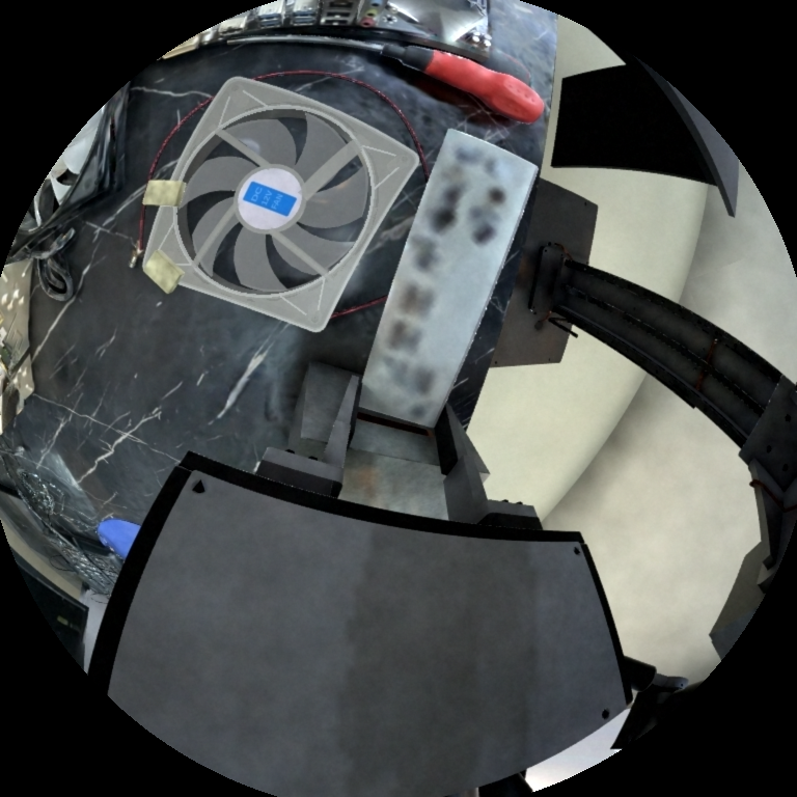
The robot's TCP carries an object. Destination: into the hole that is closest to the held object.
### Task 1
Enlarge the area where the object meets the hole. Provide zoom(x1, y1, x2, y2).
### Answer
zoom(220, 170, 600, 550)
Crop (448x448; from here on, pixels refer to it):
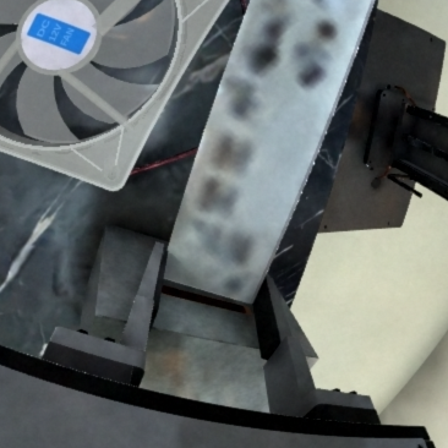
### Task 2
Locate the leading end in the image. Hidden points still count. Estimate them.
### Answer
(206, 290)
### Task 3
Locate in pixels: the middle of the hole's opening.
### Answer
(202, 299)
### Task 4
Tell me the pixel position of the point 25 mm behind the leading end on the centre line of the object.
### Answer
(223, 246)
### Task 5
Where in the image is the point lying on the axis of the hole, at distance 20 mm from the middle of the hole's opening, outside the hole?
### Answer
(218, 268)
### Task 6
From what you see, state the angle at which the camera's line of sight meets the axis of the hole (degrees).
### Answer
60
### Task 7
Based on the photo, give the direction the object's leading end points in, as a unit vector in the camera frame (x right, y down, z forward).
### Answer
[-0.32, 0.86, 0.41]
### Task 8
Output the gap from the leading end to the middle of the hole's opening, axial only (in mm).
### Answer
6.7
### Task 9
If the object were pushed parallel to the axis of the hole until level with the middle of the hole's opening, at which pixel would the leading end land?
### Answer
(201, 300)
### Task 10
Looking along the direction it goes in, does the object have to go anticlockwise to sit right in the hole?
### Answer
Yes
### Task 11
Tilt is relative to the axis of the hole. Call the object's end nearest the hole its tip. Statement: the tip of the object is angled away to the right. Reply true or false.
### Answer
true
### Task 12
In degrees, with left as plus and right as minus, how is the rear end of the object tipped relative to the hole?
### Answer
+7°
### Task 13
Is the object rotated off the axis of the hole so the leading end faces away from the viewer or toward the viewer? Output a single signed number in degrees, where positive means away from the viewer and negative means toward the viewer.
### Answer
0
